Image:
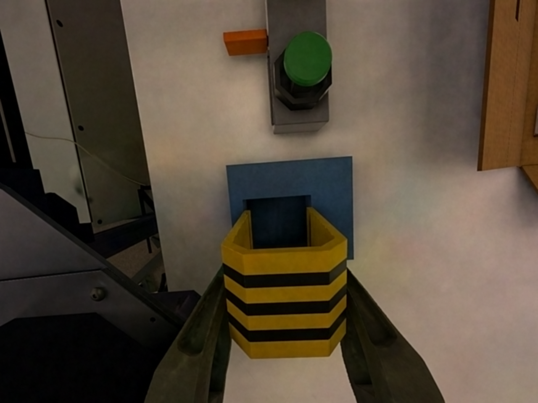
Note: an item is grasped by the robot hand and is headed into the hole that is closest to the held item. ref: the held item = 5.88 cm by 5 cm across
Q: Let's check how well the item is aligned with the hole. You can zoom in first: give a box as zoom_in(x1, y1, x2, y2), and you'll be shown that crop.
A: zoom_in(200, 160, 370, 330)
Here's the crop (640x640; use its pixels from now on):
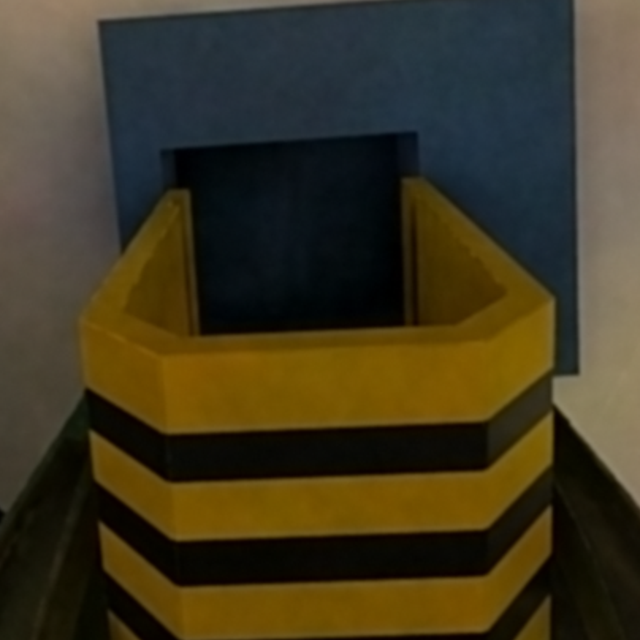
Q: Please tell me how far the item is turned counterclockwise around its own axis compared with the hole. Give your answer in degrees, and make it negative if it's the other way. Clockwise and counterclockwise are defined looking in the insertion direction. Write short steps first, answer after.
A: Across its leading end, its midline runs from [175, 292] to [425, 281]
Matched to the hole, that would run from [175, 295] to [425, 279]
So it's rolled about 1° clockwise
=> -1
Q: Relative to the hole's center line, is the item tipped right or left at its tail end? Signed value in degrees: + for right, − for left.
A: -1
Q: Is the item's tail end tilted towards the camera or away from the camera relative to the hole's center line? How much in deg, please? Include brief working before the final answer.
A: Leading end at [299, 287]
50 mm back along its center line: [311, 391]
If it were straight, that would be at [316, 381]
The difference has a component of 8.8 px away from the camera
At about 5.73 px/mm, that's 8.8 / 5.73 = 1.5 mm
Its tail end leans asin(1.5 / 50) = 2° that way, so its leading end points towards the camera
=> 2° away
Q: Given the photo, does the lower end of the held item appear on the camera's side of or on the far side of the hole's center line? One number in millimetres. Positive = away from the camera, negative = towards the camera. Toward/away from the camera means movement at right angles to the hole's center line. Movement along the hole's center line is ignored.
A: 8.8
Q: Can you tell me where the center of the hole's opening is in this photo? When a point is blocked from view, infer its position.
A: [295, 247]
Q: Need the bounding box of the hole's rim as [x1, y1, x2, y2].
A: [159, 130, 427, 359]
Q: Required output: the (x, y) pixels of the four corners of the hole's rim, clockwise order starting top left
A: [159, 149], [417, 130], [427, 342], [178, 359]
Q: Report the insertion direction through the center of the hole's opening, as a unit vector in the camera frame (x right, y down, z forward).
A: [0.00, -0.13, 0.99]
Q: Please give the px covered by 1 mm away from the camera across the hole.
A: 4.1
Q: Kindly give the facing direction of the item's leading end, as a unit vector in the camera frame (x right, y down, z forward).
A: [0.02, -0.16, 0.99]
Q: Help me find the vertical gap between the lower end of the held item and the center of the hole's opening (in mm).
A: 2.9
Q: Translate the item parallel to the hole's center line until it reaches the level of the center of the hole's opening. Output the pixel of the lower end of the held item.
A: [299, 283]
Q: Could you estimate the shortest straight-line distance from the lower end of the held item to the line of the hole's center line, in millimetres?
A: 8.9
